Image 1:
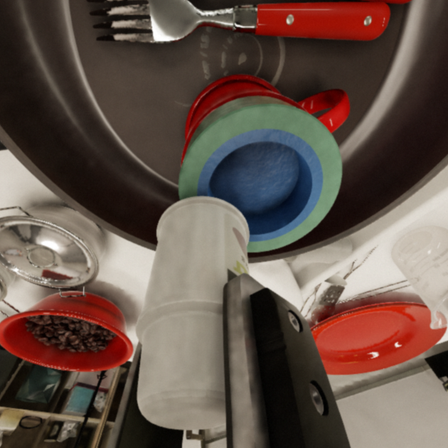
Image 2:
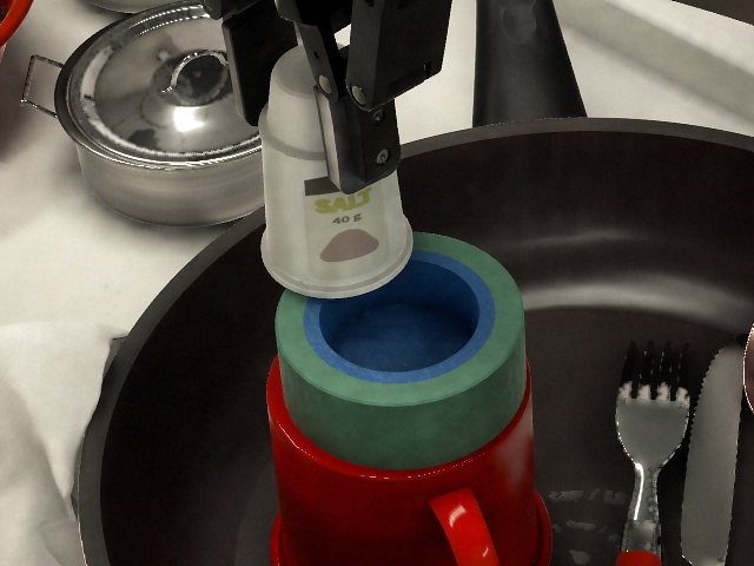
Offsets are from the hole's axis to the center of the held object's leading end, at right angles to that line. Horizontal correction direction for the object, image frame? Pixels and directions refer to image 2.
right
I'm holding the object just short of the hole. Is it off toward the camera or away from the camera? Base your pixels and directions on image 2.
It's off away from the camera.
